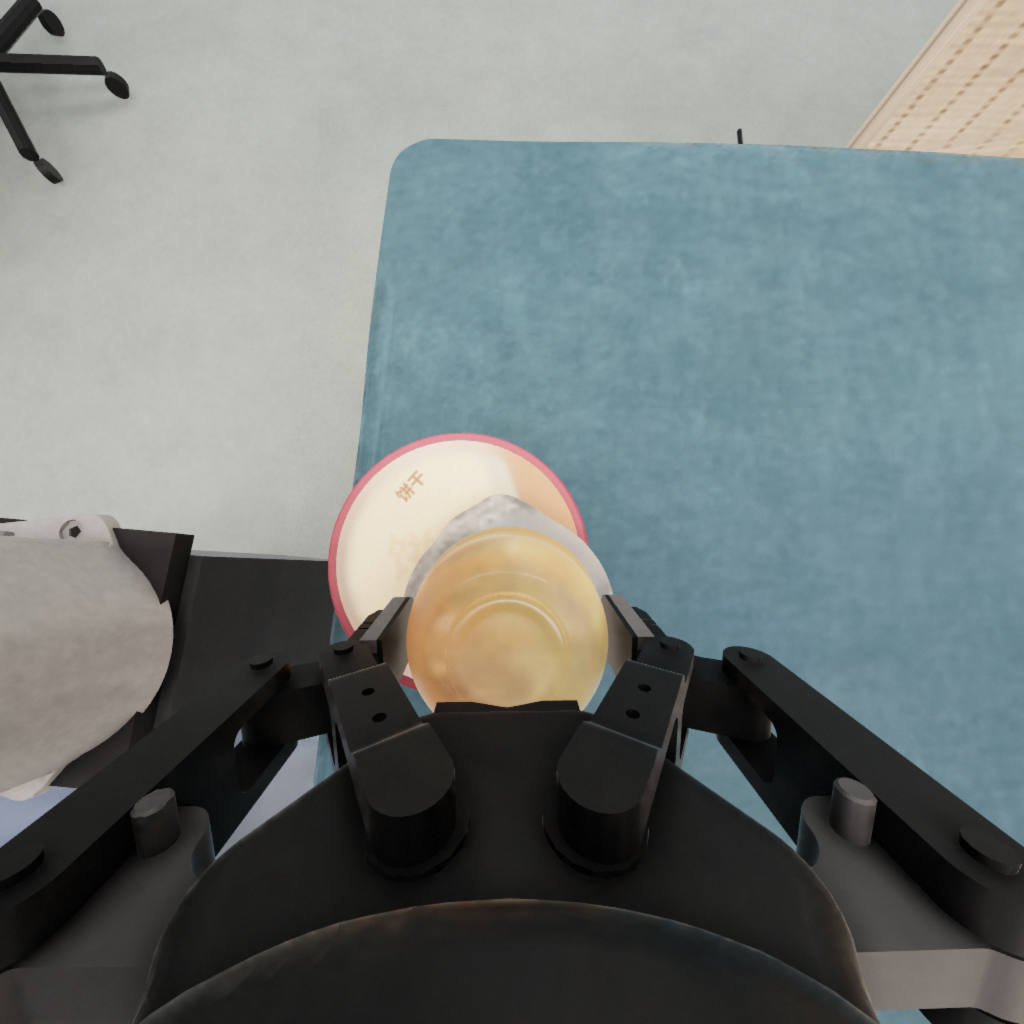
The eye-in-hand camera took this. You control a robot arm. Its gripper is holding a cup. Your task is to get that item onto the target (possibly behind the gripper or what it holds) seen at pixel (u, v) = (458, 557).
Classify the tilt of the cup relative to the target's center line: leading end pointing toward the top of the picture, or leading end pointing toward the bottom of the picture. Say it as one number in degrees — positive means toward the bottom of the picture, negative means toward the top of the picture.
-4

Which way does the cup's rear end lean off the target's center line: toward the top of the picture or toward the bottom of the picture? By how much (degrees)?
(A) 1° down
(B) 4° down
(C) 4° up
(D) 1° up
B

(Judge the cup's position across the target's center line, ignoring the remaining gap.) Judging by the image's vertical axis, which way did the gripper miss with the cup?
Down

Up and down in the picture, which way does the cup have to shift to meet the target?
Up
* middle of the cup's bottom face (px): (507, 606)
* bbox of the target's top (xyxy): [328, 432, 590, 697]
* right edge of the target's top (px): (590, 557)
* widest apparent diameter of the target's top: 267 px
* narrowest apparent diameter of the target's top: 258 px
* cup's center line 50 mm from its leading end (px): (505, 634)
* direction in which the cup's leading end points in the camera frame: [0.00, 0.08, 1.00]

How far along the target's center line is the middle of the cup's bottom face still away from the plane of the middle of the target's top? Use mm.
Hard to tell from nearly end-on: probably 0 to 11 mm. A side view would help.
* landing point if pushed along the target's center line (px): (507, 605)
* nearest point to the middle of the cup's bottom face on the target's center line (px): (456, 557)
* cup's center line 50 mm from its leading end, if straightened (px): (505, 623)
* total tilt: 4°
